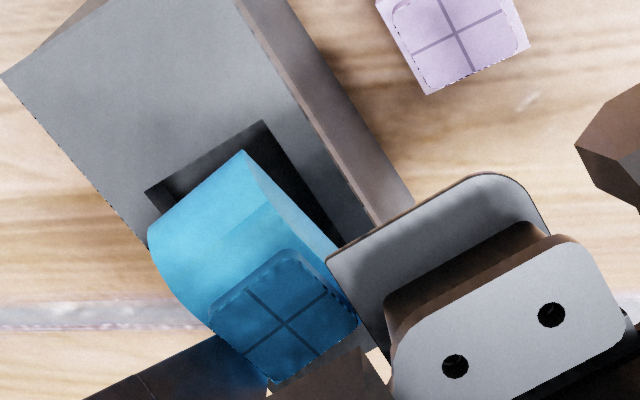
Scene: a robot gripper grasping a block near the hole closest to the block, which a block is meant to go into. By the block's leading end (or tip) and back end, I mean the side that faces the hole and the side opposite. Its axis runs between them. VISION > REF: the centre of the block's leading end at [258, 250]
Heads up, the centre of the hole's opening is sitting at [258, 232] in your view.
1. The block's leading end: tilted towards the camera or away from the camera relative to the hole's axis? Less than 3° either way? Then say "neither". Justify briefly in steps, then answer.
If it were straight, the block would be seen about 29° from end-on
It's seen about 30° from end-on
Its back end leans 30 - 29 = 1° away from the camera, so its leading end points towards the camera
So: neither
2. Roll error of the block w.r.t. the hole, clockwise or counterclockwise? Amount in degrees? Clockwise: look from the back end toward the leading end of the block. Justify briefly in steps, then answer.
Across its leading end, its midline runs from [214, 285] to [305, 213]
Matched to the hole, that would run from [208, 280] to [310, 220]
So it's rolled about 8° counterclockwise
So: counterclockwise, 8°
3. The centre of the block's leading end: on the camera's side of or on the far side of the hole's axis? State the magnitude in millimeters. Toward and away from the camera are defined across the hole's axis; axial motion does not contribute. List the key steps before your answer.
Leading end at [258, 250], hole at [258, 232]
Gap along the axis ≈ 4.6 mm
Pushed straight in, it lands at [258, 242]
Its miss has a component of 10.0 px away from the camera
Scale that way ≈ 3.32 px/mm
Offset = 10.0 / 3.32 = 3.0 mm
So: far side, 3.0 mm
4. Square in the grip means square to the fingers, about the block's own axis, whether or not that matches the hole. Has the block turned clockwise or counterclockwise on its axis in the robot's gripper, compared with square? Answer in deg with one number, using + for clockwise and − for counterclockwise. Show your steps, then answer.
Across its leading end, its midline runs from [214, 285] to [305, 213]
Square in the fingers, that would run from [208, 280] to [310, 220]
So it's rolled about 8° counterclockwise
So: -8
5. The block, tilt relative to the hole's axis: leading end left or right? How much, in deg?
left, 1°
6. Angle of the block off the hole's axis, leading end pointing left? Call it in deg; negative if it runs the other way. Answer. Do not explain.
1
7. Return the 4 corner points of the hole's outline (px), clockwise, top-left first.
[143, 191], [262, 118], [363, 268], [256, 329]
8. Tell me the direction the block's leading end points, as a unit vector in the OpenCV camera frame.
[-0.12, -0.42, 0.90]
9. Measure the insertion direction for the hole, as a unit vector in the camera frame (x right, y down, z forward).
[-0.11, -0.42, 0.90]
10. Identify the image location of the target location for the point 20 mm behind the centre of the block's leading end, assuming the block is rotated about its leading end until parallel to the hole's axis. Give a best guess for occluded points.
[260, 293]
